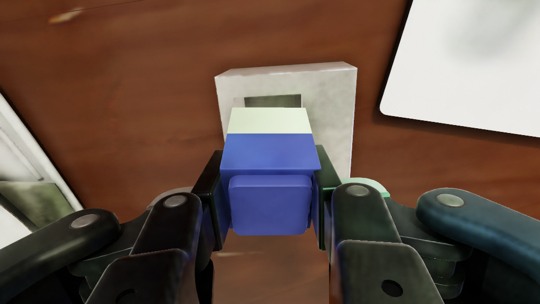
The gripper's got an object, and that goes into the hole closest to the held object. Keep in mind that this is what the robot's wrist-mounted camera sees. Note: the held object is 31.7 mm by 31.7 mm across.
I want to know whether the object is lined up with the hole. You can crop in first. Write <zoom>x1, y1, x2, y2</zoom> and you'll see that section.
<zoom>180, 50, 380, 250</zoom>
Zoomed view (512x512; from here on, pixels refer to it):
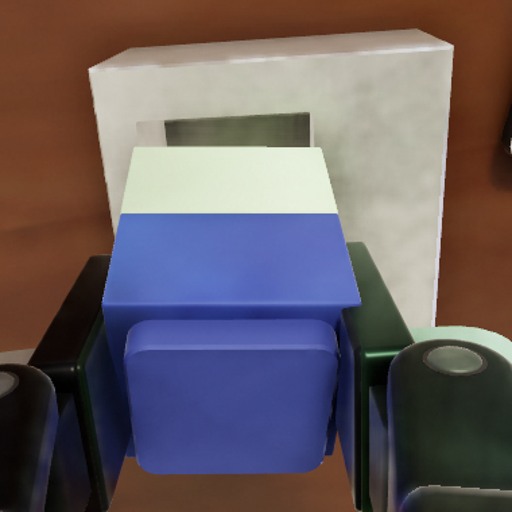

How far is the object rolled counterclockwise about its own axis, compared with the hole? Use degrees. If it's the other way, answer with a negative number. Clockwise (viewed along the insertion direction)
-5

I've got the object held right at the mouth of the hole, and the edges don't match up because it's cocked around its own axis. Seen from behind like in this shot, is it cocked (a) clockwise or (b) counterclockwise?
a

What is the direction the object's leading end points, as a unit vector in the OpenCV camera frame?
[-0.02, -0.63, 0.78]

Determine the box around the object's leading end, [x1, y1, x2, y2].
[133, 145, 321, 288]

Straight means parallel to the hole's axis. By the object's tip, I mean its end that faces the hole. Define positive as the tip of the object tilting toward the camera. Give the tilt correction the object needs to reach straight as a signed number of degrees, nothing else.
-13

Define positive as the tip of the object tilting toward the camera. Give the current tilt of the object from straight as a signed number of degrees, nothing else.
13

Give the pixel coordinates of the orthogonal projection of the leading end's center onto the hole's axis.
(226, 213)

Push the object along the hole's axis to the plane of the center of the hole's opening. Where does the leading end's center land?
(229, 210)

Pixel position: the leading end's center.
(226, 222)

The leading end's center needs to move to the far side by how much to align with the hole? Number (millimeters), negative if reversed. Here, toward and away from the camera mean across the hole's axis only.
-2

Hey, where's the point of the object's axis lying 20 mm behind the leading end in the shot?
(228, 295)

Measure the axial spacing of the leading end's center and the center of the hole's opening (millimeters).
6 mm

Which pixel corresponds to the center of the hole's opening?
(229, 201)

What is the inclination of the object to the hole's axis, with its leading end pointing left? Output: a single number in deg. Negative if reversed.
+9

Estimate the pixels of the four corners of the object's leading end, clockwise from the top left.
(133, 145), (321, 146), (305, 287), (146, 288)
